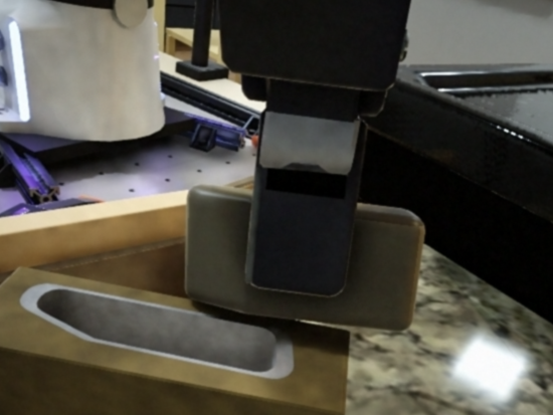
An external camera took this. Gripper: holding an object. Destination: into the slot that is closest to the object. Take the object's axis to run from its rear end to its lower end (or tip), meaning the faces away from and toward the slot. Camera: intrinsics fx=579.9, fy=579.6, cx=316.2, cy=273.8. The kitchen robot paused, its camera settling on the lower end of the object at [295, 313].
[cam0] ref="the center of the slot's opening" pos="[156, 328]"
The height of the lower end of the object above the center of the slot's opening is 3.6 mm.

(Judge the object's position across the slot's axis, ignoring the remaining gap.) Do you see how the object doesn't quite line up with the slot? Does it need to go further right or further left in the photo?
It needs to go further left.
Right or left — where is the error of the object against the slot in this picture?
Right
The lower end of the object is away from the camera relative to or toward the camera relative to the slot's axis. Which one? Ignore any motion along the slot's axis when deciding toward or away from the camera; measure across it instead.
Away
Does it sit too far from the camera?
Yes.
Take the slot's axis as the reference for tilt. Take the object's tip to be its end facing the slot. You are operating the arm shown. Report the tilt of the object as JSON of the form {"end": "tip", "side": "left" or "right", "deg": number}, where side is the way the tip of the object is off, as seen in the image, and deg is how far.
{"end": "tip", "side": "right", "deg": 3}
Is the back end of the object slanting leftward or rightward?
It slants leftward.
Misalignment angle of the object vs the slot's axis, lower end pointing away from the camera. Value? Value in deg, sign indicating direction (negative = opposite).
-15
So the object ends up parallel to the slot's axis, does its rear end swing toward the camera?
Yes
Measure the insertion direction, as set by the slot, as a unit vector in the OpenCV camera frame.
[-0.17, 0.84, 0.52]
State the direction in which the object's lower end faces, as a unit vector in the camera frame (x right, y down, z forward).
[-0.10, 0.95, 0.29]
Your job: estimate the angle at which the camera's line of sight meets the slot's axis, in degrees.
52°
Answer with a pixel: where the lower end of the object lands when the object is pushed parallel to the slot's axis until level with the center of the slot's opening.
[293, 325]
